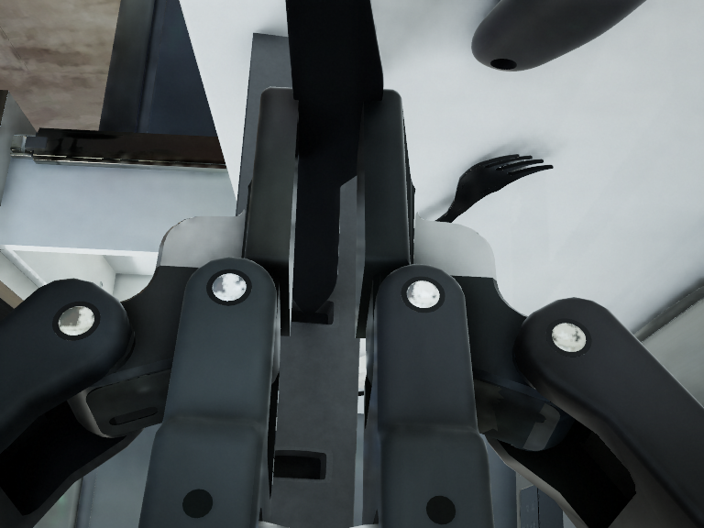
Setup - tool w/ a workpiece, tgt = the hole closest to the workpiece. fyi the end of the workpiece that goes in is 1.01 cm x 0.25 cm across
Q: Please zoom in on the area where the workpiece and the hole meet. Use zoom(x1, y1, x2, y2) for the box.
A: zoom(260, 250, 360, 350)
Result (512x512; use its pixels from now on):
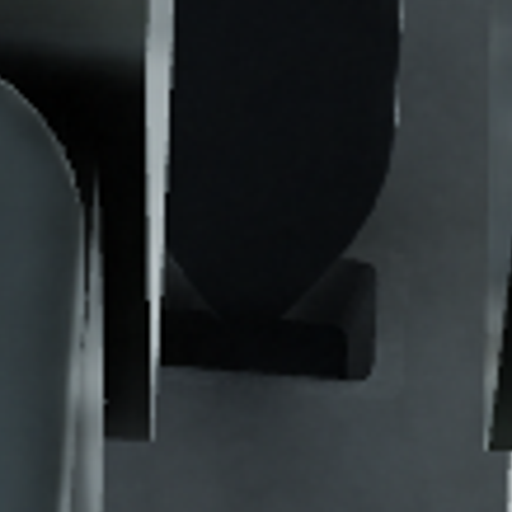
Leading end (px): [248, 306]
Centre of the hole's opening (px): [248, 309]
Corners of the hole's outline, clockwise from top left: [124, 236], [379, 257], [373, 382], [115, 362]
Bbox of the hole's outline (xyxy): [115, 236, 379, 382]
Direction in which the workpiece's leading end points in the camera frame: [-0.07, 0.34, 0.94]
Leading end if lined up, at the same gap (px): [251, 301]
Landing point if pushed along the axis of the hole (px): [245, 313]

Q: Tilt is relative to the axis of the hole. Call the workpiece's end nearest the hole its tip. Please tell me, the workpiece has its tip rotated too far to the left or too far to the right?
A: Too far to the right.

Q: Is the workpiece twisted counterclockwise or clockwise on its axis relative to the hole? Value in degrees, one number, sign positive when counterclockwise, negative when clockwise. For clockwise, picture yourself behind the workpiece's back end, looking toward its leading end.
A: 2
